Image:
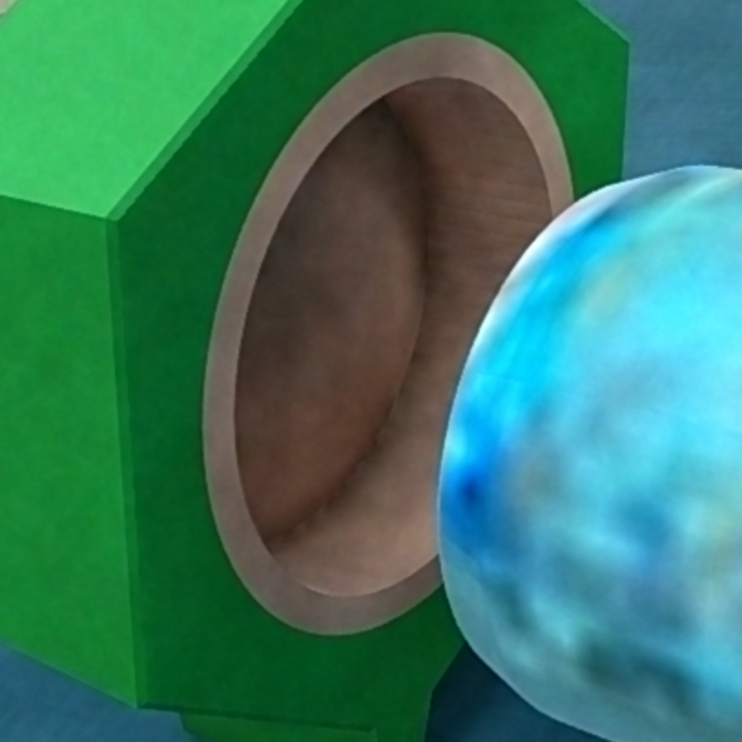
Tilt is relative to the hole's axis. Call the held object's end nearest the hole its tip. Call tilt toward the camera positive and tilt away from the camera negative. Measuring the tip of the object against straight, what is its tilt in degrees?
-2°
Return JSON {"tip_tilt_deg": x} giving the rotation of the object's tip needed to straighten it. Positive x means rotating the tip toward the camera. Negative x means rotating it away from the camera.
{"tip_tilt_deg": 2}
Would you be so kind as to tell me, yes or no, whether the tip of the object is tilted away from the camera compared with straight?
Yes
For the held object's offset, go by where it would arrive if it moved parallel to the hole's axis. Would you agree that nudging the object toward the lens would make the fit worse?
No
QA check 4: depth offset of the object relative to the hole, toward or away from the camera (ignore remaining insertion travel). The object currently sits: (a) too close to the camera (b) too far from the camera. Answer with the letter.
b
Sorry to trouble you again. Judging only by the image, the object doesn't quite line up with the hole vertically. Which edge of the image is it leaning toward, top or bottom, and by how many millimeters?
Bottom, 4 mm
